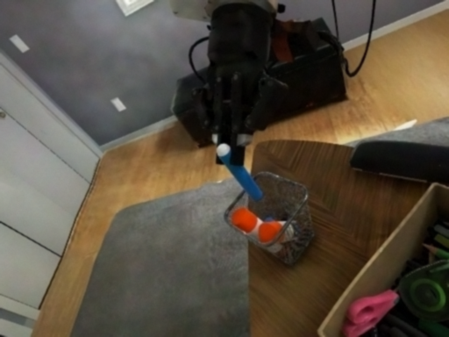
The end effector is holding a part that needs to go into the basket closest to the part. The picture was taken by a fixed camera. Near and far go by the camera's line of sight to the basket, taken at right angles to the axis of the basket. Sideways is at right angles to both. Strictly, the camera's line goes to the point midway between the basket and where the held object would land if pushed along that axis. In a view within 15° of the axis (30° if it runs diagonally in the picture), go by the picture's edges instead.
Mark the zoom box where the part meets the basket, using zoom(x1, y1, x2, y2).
zoom(180, 120, 350, 290)
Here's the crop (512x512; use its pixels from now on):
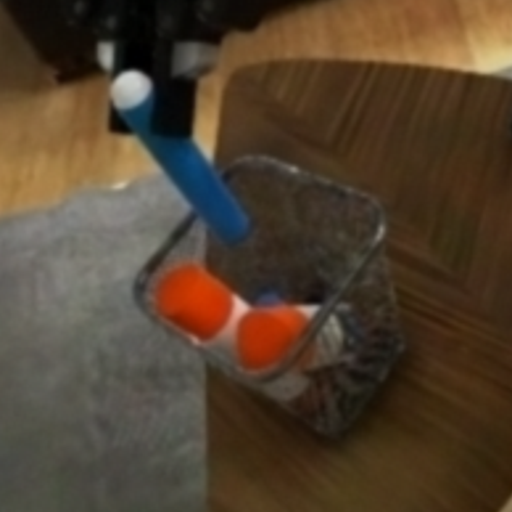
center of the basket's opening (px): [251, 256]
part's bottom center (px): [232, 229]
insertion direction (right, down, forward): [0.47, 0.62, 0.64]
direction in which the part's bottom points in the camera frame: [0.48, 0.61, 0.63]
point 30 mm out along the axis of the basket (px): [224, 218]
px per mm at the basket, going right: 2.2
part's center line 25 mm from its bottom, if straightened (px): [210, 198]
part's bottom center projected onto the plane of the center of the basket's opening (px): [234, 232]
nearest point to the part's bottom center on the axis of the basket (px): [248, 252]

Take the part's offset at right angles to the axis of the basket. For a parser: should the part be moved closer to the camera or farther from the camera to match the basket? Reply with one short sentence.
It should be moved closer to the camera.

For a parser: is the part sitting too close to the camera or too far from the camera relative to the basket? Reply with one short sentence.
It is too far from the camera.

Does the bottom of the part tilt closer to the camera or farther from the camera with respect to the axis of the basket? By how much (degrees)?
0.4° closer
